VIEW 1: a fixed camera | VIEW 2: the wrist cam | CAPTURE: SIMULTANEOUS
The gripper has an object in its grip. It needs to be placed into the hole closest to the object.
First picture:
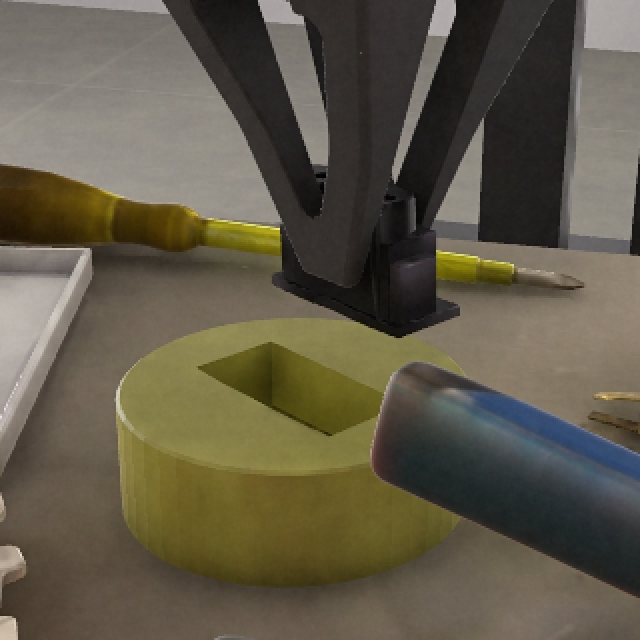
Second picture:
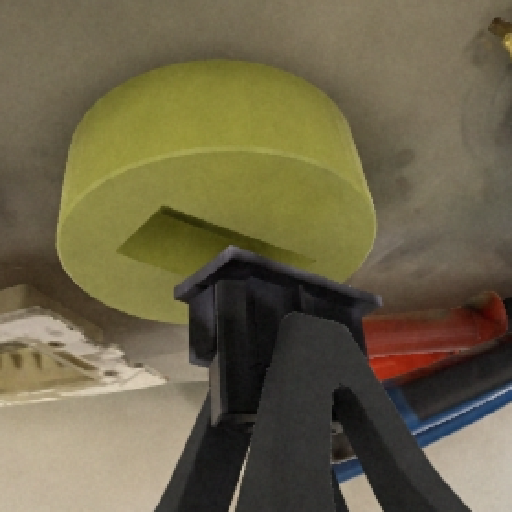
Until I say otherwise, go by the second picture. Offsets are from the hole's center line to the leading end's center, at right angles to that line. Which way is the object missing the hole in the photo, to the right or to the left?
It's missing it to the right.
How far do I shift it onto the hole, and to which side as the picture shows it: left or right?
13 mm to the left
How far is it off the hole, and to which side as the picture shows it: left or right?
13 mm to the right
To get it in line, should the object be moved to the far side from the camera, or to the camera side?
To the far side from the camera, 10 mm.
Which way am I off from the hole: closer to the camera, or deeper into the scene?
Closer to the camera.
